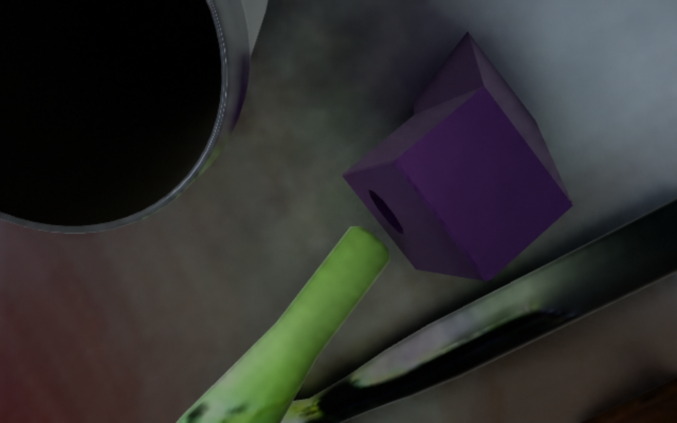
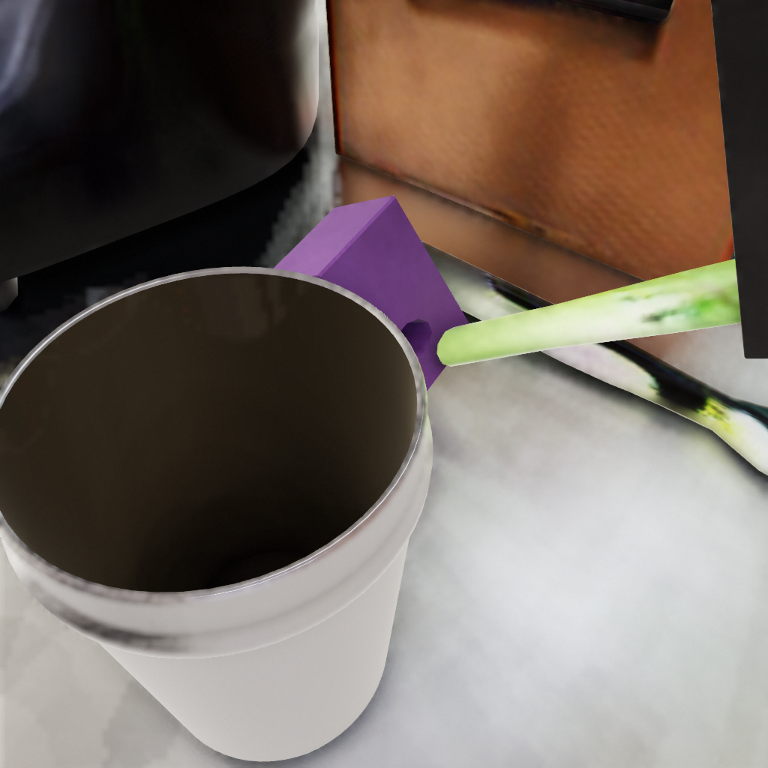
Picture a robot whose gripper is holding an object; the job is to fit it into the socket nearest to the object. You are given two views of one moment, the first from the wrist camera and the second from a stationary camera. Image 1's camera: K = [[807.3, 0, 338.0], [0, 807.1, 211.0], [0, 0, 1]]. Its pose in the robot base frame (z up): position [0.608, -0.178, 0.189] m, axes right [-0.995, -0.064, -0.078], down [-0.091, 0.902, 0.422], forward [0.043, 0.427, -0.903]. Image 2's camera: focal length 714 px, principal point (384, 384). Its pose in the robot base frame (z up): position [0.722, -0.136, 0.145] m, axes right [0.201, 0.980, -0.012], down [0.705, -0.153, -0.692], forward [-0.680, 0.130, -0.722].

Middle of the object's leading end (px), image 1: (376, 236)
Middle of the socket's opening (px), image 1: (386, 212)
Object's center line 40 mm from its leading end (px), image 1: (261, 386)
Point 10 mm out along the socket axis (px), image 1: (350, 242)
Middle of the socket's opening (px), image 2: (413, 340)
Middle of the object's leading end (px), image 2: (445, 348)
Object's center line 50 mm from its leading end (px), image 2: (659, 305)
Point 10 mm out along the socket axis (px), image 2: (445, 340)
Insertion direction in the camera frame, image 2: [-0.66, -0.06, 0.75]
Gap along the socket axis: 4 mm
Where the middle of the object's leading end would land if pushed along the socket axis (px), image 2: (433, 347)
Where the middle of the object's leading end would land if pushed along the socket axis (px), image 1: (388, 225)

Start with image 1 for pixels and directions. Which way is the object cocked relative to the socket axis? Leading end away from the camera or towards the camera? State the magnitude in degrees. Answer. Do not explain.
Away, 1°

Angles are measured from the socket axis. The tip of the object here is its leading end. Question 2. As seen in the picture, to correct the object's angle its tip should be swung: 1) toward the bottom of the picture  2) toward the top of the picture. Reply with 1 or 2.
1

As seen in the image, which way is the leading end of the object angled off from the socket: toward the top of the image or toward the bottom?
top

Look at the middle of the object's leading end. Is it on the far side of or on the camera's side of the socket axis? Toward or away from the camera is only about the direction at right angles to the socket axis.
Far side

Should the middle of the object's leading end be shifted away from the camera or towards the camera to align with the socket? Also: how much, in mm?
Towards, 6 mm
